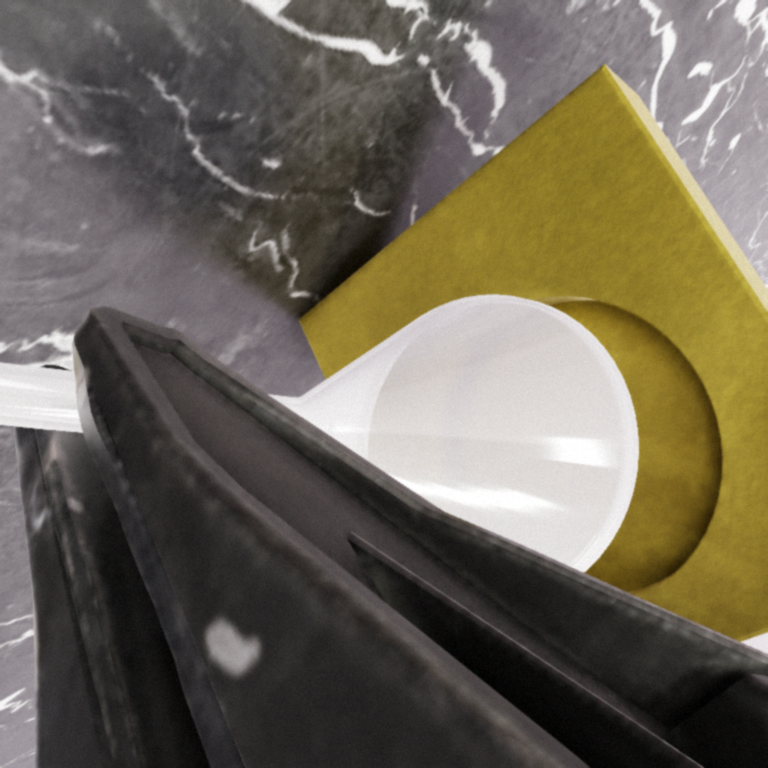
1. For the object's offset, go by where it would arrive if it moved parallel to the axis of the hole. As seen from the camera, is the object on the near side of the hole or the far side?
far
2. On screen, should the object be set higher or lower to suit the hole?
lower
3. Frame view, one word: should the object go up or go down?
down
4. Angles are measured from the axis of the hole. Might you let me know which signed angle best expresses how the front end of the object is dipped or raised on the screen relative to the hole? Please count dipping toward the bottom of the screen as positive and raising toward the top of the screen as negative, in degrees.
+8°
